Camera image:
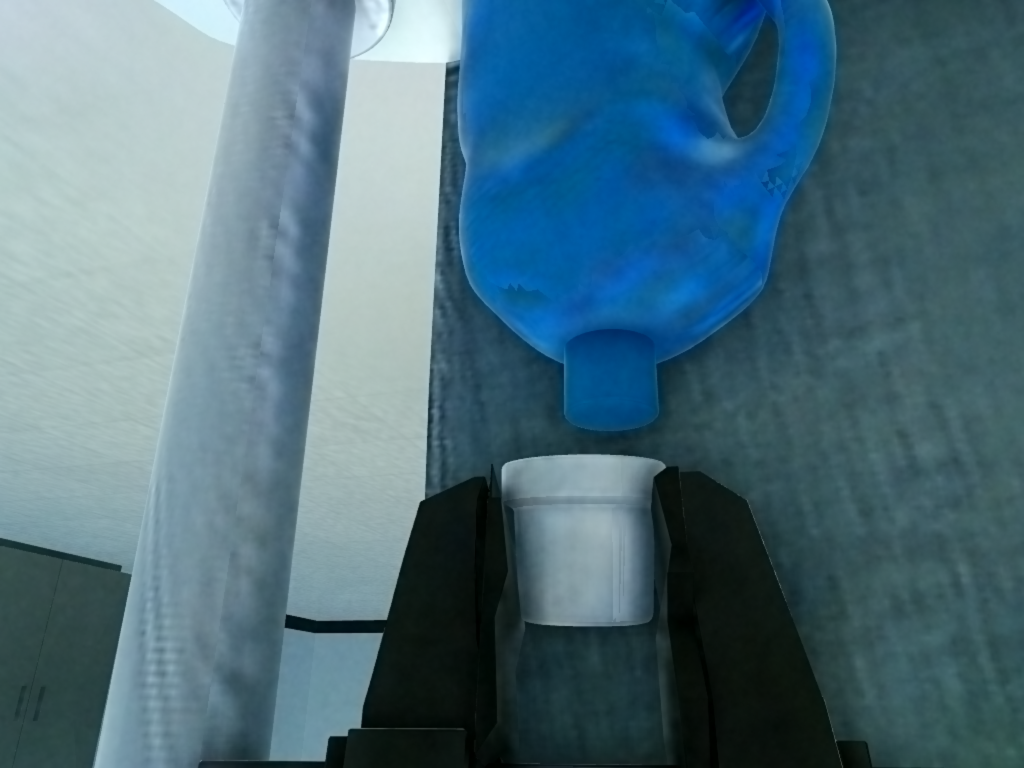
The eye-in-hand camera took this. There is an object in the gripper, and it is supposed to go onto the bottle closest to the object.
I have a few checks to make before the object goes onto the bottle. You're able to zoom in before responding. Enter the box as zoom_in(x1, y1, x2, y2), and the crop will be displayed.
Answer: zoom_in(370, 350, 740, 720)
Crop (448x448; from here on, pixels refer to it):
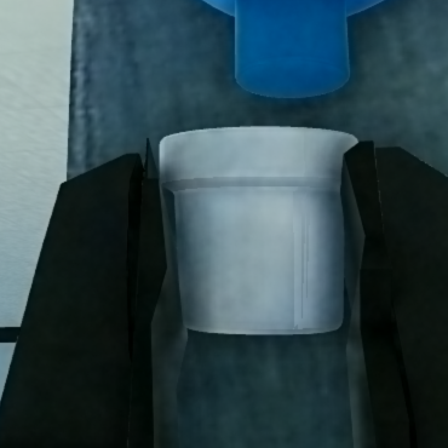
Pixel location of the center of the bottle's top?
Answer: (292, 80)
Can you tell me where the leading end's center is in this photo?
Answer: (257, 139)
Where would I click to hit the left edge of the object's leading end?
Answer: (160, 140)
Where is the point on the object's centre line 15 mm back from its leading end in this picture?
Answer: (260, 257)
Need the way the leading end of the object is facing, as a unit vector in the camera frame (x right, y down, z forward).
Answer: [0.00, -0.97, 0.23]
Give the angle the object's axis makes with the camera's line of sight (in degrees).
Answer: 83
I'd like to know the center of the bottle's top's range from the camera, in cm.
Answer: 12.9 cm
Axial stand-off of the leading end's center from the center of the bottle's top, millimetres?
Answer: 9 mm
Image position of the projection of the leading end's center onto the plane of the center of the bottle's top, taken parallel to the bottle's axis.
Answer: (256, 71)
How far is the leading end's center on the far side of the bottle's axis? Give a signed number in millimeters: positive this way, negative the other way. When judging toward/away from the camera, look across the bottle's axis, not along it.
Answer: -4
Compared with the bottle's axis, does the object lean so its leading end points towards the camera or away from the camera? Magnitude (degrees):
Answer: 10 degrees towards
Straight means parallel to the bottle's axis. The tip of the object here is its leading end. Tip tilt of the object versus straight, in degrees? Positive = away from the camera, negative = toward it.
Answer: -10°
